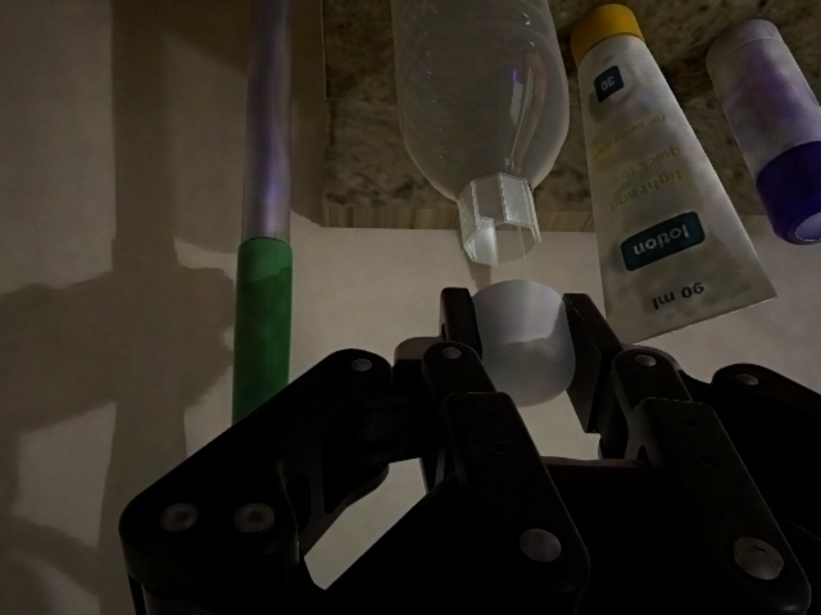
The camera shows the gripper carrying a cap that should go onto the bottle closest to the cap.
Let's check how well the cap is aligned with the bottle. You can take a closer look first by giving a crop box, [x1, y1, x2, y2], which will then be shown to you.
[370, 210, 660, 500]
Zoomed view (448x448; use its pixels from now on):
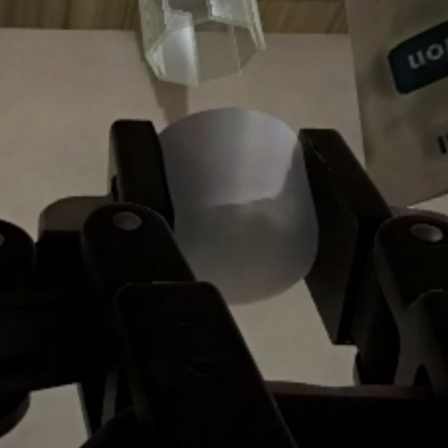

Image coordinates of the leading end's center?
(222, 165)

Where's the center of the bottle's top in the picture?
(204, 53)

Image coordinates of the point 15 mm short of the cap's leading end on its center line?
(231, 230)

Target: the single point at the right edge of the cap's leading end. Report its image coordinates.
(304, 154)

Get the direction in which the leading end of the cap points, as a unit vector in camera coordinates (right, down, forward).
[0.01, -0.70, 0.71]

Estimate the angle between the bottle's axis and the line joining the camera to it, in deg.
54

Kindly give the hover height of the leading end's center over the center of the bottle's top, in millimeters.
26.1

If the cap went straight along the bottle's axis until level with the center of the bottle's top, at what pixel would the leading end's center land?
(204, 47)

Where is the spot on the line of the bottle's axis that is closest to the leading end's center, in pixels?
(222, 170)

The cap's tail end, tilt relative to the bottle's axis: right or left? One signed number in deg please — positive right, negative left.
0

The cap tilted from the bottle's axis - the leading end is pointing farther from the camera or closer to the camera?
farther

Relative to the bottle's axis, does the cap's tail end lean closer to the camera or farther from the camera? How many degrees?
15 degrees closer

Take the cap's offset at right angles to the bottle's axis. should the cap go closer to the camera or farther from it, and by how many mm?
farther from the camera, 1.8 mm

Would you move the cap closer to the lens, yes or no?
No

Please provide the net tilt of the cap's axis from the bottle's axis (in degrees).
15
